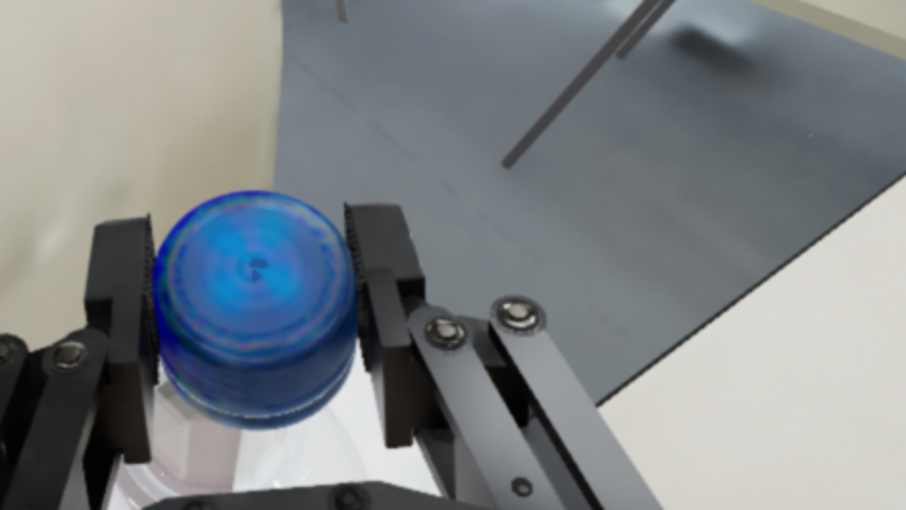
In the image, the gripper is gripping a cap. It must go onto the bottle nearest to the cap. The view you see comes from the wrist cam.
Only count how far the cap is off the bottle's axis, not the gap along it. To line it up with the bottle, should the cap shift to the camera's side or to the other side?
the other side
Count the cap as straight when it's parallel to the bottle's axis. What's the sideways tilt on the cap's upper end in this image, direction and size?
Left, 5.6°
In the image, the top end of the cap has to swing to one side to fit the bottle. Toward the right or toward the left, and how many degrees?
Toward the right, 5.6°
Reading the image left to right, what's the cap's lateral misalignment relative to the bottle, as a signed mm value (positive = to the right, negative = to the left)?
+6.1 mm
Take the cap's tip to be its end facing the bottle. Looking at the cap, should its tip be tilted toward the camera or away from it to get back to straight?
toward
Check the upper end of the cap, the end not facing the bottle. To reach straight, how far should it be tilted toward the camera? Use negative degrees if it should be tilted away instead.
-7.1°
